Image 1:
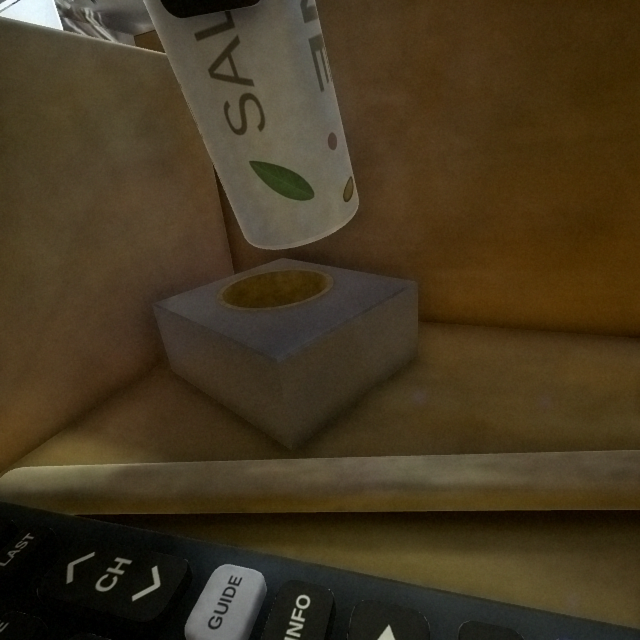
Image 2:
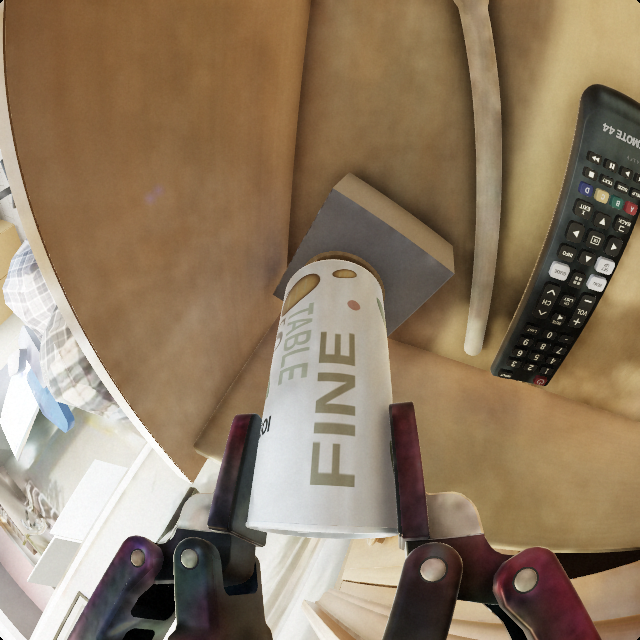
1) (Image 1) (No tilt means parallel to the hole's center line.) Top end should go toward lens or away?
away

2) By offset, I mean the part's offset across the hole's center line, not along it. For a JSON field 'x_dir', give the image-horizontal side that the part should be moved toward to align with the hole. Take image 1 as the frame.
left

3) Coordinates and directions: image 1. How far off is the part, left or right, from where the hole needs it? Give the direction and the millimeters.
13 mm right

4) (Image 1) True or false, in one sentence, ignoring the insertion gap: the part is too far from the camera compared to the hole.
False, it is not too far from the camera.

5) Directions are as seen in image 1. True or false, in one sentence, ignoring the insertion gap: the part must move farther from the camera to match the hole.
True, it must move farther from the camera.

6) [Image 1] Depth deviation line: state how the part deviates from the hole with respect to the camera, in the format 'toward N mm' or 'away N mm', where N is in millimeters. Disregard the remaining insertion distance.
toward 9 mm

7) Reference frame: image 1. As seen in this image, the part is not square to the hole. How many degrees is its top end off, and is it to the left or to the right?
11 degrees, to the left

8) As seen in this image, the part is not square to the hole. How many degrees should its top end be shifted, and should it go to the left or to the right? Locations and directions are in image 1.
11 degrees, to the right

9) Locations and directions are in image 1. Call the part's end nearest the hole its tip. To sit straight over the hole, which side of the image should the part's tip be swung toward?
Left
